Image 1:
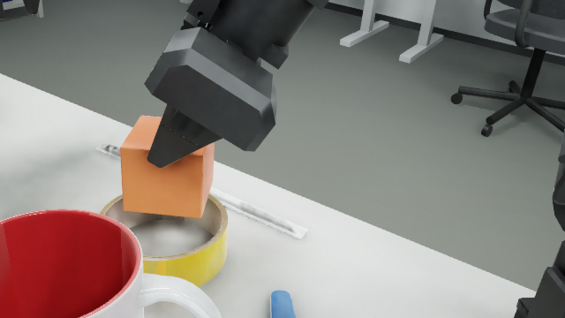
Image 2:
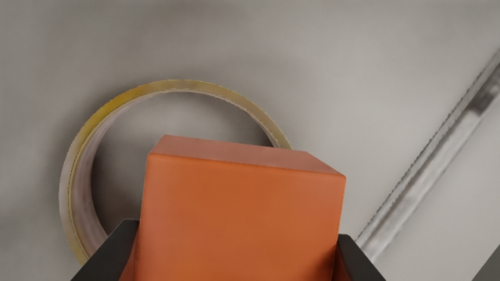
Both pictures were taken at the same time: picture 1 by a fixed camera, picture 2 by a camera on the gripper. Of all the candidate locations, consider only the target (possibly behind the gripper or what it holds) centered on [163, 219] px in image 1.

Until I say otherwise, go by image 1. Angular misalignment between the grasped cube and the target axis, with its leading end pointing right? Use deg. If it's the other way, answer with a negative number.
0

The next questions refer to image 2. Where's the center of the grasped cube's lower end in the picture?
(226, 217)

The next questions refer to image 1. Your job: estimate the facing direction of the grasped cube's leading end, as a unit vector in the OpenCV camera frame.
[-0.09, 0.88, 0.47]

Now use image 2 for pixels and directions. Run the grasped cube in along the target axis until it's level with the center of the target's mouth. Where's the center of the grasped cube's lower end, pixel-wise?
(225, 209)

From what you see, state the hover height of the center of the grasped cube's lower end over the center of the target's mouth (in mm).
9.9

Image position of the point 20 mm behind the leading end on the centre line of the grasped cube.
(230, 234)

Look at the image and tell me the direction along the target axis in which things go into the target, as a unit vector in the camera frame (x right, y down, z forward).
[-0.08, -0.11, 0.99]

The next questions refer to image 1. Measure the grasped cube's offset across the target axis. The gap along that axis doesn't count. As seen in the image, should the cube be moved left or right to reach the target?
Left

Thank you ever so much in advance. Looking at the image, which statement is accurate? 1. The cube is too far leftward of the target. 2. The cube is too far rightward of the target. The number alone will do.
2

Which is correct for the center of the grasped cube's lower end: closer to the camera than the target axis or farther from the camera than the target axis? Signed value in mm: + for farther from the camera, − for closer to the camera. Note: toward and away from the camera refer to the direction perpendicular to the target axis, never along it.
14.6

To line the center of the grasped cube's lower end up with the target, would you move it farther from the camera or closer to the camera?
closer

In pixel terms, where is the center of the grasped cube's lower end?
(170, 195)

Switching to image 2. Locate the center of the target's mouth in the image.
(184, 201)

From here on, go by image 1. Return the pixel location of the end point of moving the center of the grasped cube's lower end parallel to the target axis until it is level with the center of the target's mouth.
(170, 207)

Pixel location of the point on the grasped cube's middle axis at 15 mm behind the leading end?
(170, 176)

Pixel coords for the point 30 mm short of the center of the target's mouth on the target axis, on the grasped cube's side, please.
(162, 181)

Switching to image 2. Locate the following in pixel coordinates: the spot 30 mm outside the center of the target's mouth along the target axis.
(179, 224)
